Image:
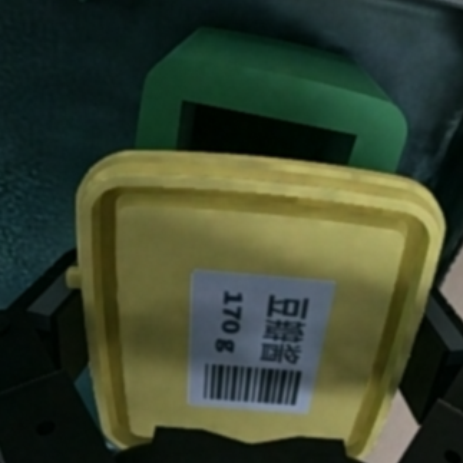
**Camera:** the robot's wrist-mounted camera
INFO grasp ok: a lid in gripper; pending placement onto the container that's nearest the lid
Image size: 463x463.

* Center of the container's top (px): (254,217)
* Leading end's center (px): (244,326)
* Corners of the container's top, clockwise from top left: (147,40), (428,107), (329,342), (115,305)
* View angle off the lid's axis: 45°
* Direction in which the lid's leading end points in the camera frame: [0.01, -0.52, 0.85]
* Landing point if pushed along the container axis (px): (250,237)
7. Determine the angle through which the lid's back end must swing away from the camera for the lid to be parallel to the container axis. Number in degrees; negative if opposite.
0
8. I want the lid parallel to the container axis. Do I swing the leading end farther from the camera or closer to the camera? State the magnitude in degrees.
0°
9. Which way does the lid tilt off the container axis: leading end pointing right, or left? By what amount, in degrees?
0°
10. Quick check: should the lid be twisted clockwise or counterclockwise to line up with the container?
clockwise
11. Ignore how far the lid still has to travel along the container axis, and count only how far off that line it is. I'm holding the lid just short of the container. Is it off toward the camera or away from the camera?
It's off away from the camera.
